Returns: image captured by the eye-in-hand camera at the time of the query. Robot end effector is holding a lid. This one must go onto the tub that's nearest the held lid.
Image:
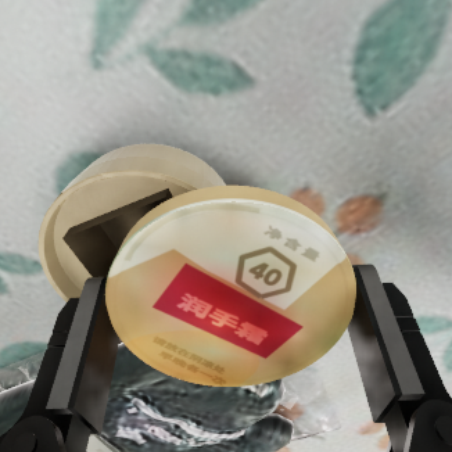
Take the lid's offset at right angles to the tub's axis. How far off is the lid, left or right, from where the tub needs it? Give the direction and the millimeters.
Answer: 29.8 mm right
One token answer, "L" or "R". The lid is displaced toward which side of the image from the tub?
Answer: R
